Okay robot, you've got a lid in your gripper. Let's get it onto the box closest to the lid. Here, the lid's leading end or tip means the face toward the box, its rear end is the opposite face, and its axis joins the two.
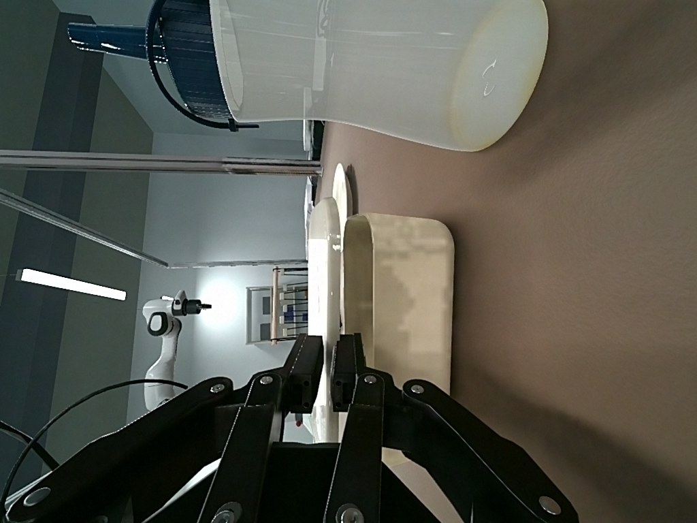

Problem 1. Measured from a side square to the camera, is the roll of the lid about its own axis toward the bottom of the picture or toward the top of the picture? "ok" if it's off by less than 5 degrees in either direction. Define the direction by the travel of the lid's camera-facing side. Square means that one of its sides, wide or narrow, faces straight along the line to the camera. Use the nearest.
down
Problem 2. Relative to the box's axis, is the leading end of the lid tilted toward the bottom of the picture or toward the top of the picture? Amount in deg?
1 degree down
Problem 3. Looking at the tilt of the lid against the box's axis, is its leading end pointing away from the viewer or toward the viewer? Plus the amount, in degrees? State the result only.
3 degrees away
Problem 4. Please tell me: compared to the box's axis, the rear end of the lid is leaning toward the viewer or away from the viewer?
toward
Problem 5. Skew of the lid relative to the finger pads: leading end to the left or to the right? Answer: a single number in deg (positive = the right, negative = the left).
76
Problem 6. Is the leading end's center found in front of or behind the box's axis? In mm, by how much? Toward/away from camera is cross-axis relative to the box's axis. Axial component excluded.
Can't tell exactly from this view: probably between 17.0 mm in front and 1.0 mm behind. A closer look or another angle would help.
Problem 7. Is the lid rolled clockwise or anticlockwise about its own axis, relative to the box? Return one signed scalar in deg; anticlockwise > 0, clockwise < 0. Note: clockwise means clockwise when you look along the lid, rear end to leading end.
2
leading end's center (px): [324, 326]
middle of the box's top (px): [355, 329]
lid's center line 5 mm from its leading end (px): [318, 326]
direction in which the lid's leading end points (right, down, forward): [0.97, 0.00, 0.24]
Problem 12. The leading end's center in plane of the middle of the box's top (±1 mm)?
no
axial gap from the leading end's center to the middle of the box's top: 26.8 mm
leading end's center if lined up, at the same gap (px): [323, 332]
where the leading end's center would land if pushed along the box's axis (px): [355, 323]
